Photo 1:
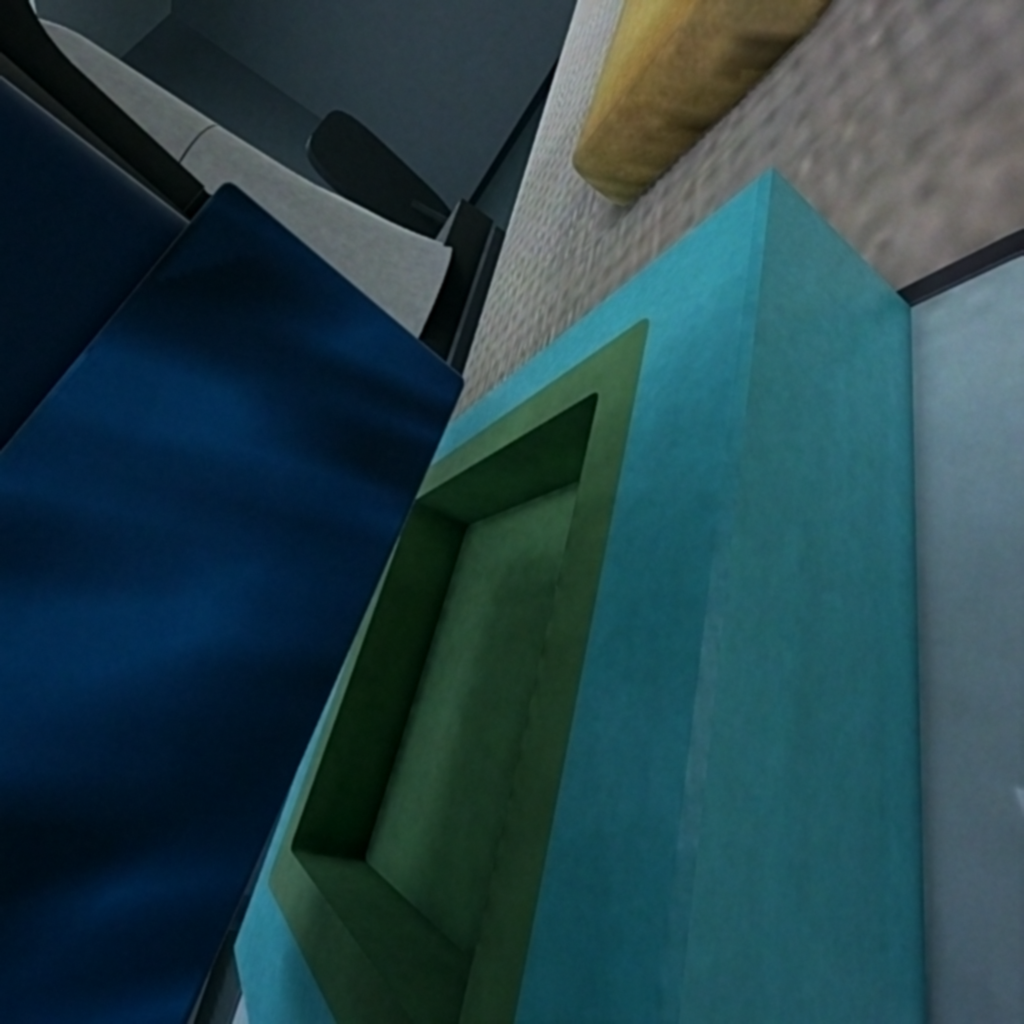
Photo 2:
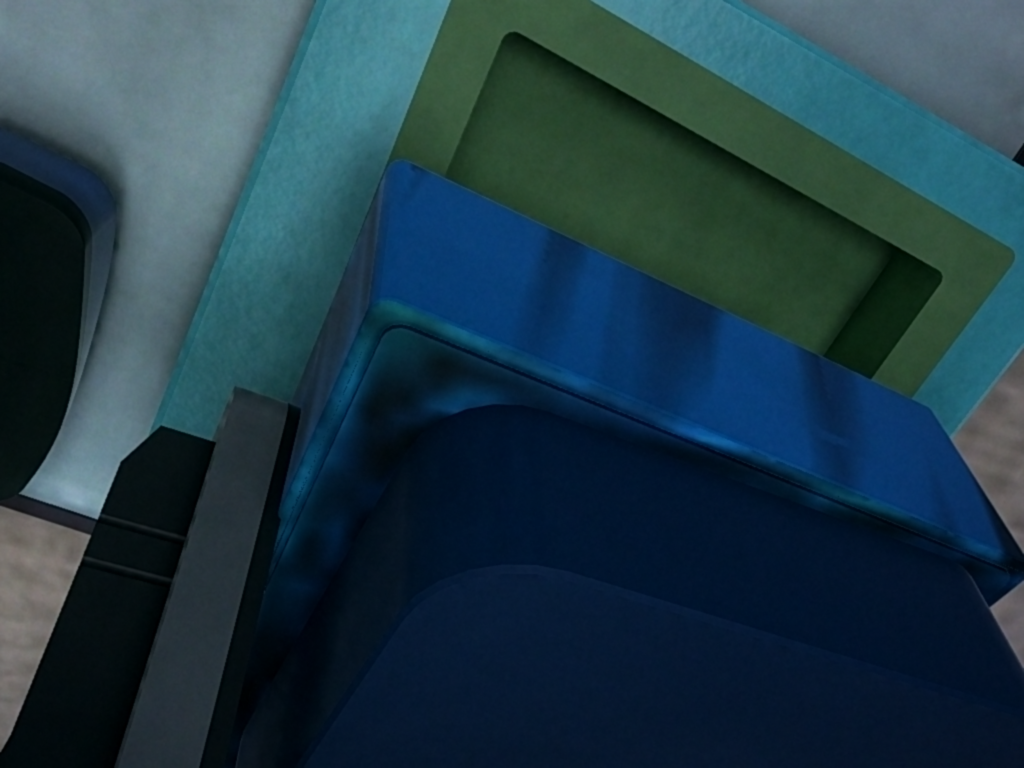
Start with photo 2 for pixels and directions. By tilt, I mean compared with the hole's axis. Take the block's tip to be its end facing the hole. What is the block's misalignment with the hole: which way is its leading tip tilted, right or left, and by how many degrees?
Right, 4 degrees

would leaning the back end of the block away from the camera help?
no

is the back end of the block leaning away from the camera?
yes

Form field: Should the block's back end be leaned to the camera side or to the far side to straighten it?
The back end should be leaned 11° to the camera side.

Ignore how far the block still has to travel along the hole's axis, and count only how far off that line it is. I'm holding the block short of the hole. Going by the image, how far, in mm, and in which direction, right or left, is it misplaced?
14 mm, left
